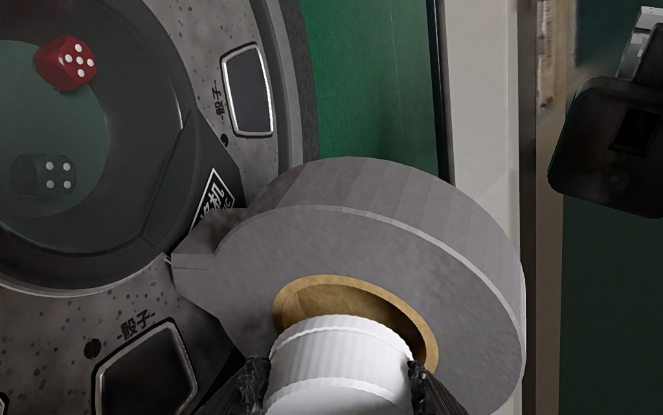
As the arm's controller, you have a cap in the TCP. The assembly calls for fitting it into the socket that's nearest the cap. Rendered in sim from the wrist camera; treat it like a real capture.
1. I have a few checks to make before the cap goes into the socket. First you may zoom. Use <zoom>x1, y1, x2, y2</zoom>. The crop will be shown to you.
<zoom>220, 135, 500, 415</zoom>
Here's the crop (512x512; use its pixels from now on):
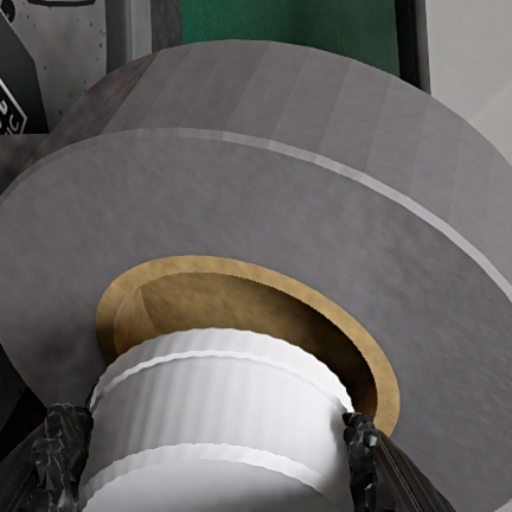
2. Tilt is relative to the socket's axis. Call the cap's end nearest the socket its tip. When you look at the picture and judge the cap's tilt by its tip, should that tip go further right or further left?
The tip should go further right.
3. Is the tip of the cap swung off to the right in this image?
No.
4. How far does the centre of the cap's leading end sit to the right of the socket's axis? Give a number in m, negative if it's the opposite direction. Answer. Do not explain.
-0.0002
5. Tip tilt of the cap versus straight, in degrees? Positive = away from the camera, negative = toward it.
+6°
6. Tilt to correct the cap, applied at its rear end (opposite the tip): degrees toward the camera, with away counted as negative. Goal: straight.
-6°
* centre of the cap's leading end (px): [221, 416]
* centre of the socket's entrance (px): [239, 372]
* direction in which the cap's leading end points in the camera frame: [0.06, -0.56, 0.83]
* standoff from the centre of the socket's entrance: 0.0065 m
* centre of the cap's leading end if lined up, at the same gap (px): [223, 416]
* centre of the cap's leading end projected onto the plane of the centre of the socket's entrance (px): [237, 373]
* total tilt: 15°
